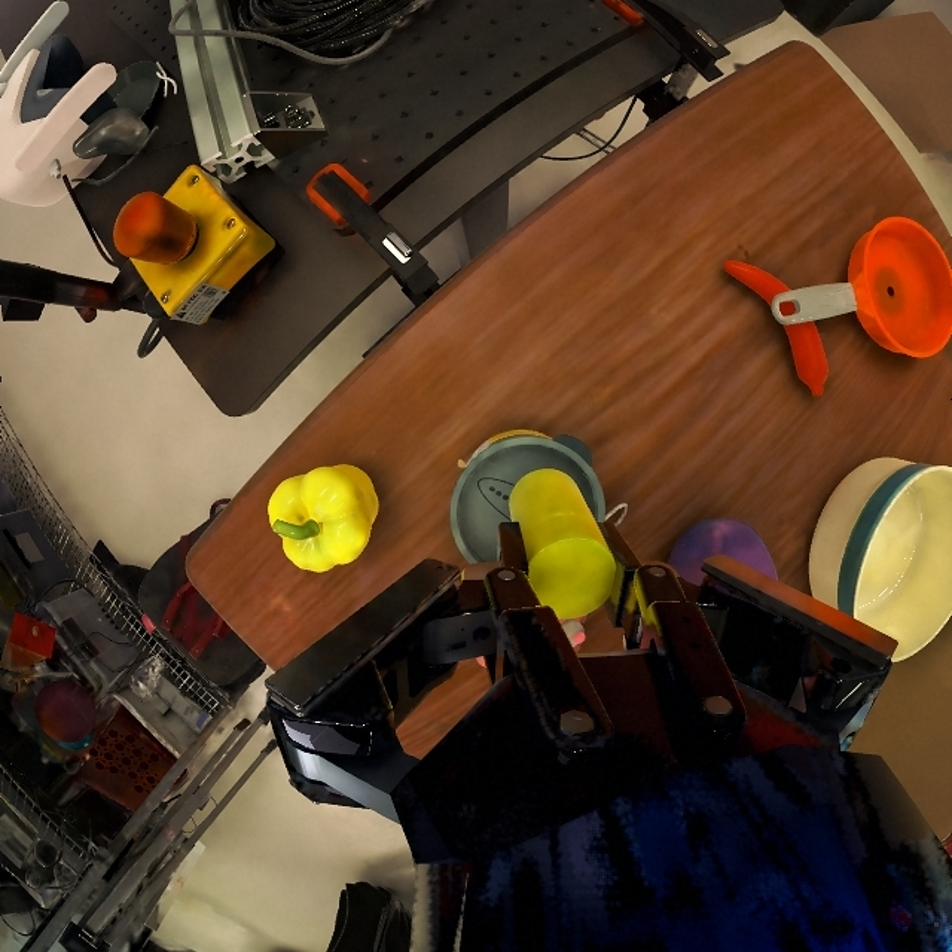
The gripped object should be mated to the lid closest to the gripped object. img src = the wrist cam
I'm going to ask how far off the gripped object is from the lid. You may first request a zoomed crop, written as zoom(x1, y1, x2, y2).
zoom(340, 340, 670, 670)
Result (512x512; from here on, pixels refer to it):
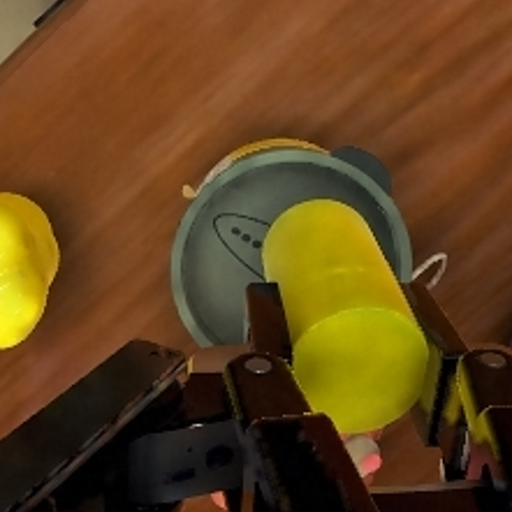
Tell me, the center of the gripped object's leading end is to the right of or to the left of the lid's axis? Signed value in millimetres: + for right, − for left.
6.4
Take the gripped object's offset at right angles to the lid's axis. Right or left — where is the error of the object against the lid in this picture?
Right
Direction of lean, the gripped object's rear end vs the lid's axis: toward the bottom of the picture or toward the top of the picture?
down
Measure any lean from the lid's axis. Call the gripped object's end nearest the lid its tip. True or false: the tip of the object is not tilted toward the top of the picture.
False
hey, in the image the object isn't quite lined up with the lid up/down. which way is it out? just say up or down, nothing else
up
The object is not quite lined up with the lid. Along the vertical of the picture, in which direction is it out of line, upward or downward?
Upward
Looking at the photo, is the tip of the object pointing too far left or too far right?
It's pointing too far left.
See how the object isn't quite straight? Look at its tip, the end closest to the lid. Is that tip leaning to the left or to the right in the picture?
Left
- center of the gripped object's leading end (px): (318, 251)
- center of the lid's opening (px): (292, 272)
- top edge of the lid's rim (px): (294, 161)
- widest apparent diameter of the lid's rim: 220 px
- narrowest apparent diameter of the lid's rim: 211 px
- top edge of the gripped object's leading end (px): (321, 198)
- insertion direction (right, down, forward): [0.04, -0.17, 0.98]
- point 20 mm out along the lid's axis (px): (298, 293)
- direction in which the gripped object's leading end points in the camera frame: [0.00, -0.36, 0.93]
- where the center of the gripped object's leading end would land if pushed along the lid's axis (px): (317, 248)
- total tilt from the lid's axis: 11 deg
